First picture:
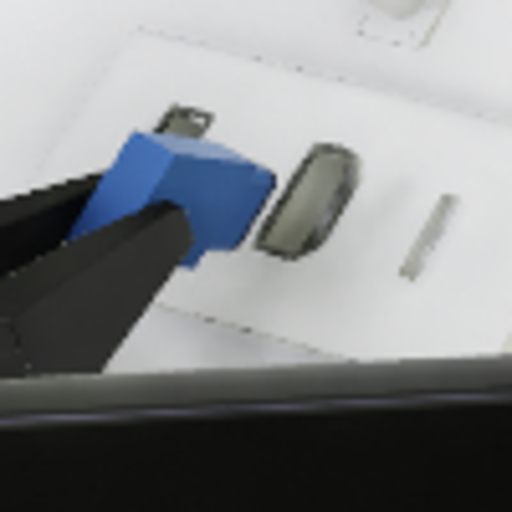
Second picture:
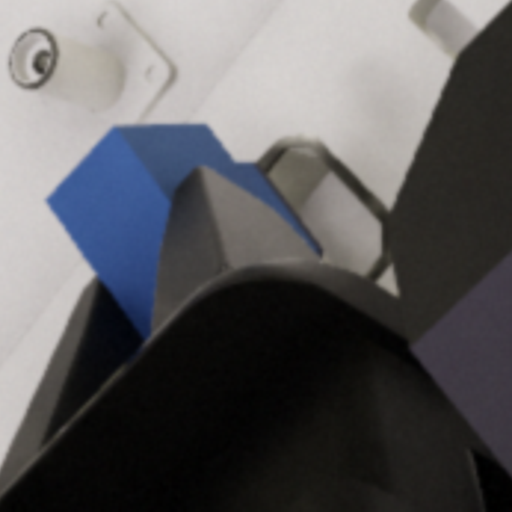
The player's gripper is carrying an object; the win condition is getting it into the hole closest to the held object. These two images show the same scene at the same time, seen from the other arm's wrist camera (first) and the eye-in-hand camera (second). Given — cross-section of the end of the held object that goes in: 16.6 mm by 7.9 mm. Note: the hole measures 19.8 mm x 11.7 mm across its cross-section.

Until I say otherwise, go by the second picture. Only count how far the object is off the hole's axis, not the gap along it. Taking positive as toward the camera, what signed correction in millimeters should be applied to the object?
-5.1 mm
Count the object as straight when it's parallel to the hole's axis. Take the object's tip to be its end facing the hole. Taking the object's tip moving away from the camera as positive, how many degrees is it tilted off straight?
7°
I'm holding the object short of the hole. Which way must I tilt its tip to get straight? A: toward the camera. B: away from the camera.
A
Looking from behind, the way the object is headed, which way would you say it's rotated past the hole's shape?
Clockwise.
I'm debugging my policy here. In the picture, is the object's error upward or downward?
Downward
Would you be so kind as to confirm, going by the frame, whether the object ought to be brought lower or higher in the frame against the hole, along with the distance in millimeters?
Higher, 2.3 mm
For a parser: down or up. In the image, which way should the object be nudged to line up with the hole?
up
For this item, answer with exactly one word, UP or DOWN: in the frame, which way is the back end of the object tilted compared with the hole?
DOWN
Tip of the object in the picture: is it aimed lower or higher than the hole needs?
higher
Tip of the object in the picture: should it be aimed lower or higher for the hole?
lower
